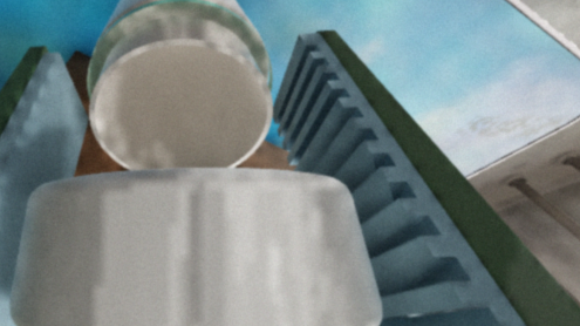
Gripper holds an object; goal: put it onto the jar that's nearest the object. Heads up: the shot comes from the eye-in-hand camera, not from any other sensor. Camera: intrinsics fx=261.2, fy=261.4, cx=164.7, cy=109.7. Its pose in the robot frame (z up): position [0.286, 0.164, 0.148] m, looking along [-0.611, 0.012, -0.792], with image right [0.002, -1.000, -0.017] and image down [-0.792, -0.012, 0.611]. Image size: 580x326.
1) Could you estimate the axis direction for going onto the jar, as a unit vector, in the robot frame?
[0.00, 0.00, -1.00]

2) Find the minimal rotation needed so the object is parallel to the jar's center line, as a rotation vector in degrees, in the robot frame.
[-2, 29, 0]

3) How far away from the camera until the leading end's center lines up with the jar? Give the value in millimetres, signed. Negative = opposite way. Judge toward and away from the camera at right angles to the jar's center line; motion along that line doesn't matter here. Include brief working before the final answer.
Leading end at (183, 192), jar at (179, 125)
Gap along the axis ≈ 18.5 mm
Pushed straight on, it lands at (180, 125)
Its miss has a component of 0.9 px further from the camera
Scale that way ≈ 3.17 px/mm
Offset = 0.9 / 3.17 = 0.3 mm
So: -0.3

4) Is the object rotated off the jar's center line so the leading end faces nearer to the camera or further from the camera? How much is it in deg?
29° nearer

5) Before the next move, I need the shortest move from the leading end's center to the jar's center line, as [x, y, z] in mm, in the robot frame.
[0.3, 0.2, 0.0]

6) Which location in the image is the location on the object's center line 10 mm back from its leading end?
(186, 254)

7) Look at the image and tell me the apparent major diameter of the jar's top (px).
185

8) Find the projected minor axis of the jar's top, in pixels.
142

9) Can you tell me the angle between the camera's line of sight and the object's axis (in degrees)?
84

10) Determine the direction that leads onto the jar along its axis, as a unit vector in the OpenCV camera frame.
[0.02, -0.61, 0.79]

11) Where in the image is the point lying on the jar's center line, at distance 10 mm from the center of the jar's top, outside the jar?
(181, 156)

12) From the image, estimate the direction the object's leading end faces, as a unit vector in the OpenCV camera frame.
[-0.01, -0.92, 0.39]

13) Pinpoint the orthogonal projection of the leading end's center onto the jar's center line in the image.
(182, 191)

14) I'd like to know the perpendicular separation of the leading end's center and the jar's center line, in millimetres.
0.3
